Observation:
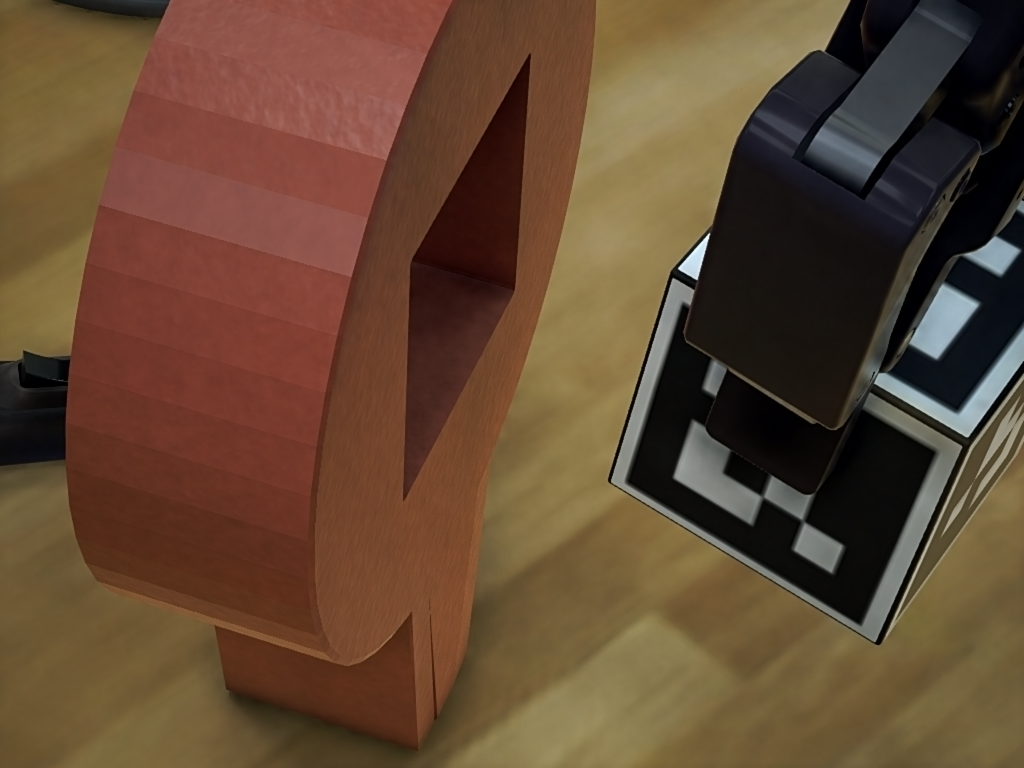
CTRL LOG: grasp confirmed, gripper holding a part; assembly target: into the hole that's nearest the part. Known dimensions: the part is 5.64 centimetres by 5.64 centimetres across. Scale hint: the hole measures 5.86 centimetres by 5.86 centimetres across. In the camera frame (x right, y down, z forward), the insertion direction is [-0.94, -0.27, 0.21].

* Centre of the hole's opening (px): [466, 277]
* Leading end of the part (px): [716, 287]
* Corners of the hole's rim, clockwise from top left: [531, 50], [515, 291], [402, 503], [410, 261]
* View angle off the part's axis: 78°
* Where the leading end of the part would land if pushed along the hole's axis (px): [493, 224]
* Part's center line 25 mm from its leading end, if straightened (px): [853, 325]
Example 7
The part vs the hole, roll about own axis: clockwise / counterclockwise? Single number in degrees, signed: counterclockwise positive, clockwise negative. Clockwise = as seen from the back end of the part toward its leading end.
1
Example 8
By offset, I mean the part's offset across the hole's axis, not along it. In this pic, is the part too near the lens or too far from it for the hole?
Too far
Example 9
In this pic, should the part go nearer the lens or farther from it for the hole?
Nearer
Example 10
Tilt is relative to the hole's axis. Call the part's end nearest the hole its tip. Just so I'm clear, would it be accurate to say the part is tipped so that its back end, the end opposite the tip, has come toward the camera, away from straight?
Yes
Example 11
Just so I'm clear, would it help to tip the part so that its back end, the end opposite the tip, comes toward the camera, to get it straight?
No
